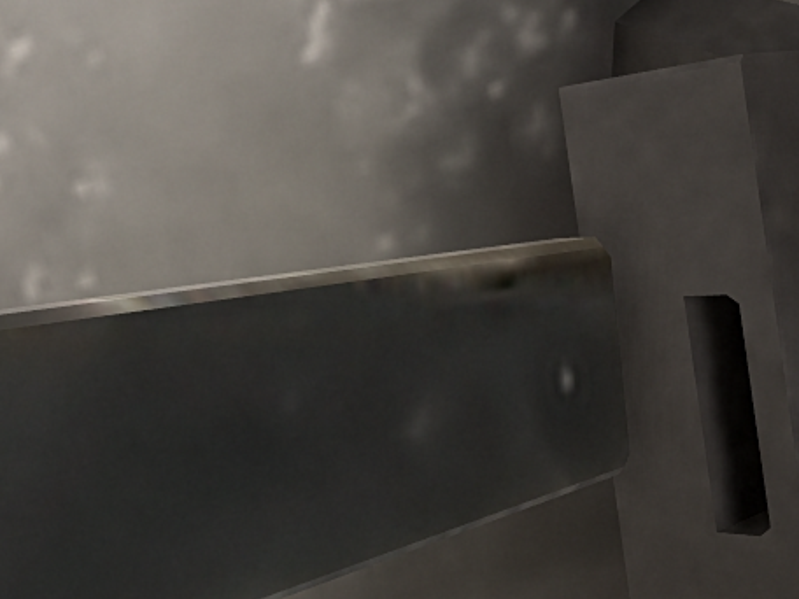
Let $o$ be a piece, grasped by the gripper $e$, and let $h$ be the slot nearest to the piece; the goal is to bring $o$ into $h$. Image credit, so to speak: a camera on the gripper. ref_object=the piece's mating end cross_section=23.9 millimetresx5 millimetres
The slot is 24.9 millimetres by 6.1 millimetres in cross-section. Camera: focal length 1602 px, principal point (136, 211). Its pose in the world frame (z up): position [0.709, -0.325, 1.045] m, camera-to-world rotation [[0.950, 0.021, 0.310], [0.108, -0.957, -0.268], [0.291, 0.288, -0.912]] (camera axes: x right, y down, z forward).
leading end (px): (603, 350)
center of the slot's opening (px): (727, 414)
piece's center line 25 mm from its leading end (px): (443, 391)
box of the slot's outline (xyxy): [686, 295, 769, 536]
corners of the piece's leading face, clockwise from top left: (569, 238), (613, 235), (638, 464), (593, 462)
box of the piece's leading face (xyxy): [569, 235, 638, 464]
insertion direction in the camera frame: [0.75, -0.10, 0.65]
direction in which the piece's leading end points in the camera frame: [0.75, -0.09, 0.65]
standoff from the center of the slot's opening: 15 mm
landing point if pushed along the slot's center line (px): (687, 327)
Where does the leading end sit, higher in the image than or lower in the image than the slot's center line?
higher
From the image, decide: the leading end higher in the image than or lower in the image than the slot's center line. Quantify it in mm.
10 mm higher
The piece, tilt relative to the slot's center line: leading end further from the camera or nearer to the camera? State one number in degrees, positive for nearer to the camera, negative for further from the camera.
0
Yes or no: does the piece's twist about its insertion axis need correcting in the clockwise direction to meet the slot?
No
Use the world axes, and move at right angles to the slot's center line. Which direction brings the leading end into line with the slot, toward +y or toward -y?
-y
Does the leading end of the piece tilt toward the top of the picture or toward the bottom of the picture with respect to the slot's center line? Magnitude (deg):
1° down
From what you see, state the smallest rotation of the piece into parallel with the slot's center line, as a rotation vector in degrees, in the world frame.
[0, 0, 1]
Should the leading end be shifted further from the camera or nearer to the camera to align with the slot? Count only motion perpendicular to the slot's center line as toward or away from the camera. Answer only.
nearer
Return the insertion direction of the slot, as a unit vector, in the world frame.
[0.91, 0.00, -0.41]
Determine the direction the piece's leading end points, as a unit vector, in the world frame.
[0.92, -0.01, -0.40]
